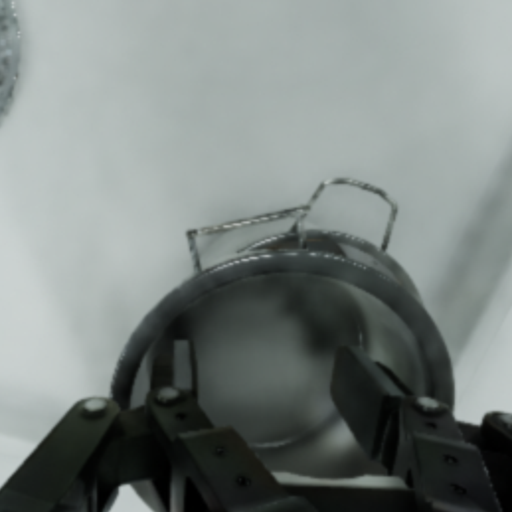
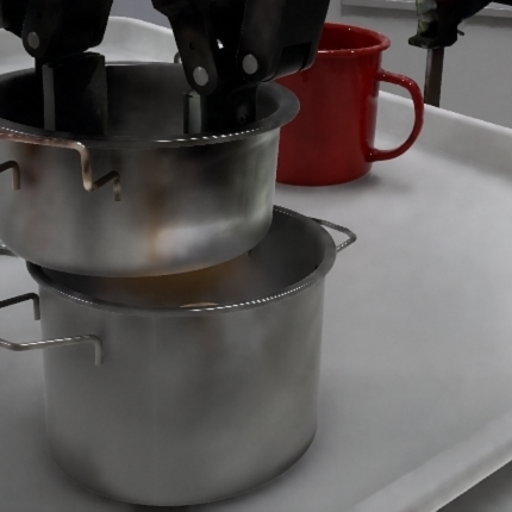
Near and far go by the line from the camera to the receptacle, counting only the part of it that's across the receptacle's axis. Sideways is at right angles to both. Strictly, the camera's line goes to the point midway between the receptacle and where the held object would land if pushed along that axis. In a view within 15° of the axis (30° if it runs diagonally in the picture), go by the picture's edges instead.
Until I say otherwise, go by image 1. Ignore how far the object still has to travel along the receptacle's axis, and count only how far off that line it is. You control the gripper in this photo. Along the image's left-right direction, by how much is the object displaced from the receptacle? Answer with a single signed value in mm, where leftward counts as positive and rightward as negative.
+16.9 mm
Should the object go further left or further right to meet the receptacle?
right
